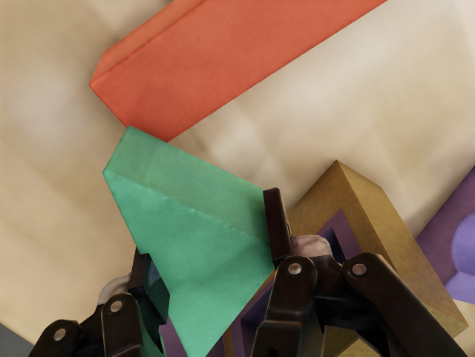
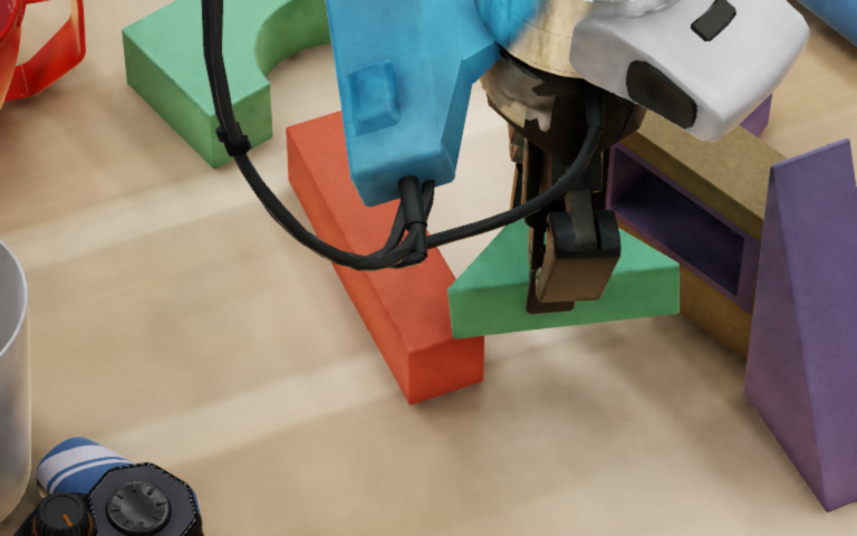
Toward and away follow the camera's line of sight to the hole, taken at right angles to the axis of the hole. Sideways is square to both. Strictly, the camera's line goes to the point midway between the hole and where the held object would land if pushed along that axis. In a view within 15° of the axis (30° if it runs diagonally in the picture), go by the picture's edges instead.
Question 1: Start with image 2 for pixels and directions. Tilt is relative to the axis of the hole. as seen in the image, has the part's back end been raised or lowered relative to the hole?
it's been lowered.
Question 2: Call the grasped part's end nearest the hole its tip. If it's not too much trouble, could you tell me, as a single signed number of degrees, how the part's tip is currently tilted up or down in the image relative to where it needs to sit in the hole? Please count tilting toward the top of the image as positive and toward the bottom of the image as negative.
+9.0°
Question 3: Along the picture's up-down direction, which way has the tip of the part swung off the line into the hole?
Upward
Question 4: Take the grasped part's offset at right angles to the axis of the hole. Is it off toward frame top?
Yes
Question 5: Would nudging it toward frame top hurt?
Yes
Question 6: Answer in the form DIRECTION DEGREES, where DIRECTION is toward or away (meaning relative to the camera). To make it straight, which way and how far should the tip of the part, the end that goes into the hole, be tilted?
away 3.7
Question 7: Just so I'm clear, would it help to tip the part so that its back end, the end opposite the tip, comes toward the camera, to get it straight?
Yes
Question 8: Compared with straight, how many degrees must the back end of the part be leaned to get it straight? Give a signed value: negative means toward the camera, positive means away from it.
-3.7°
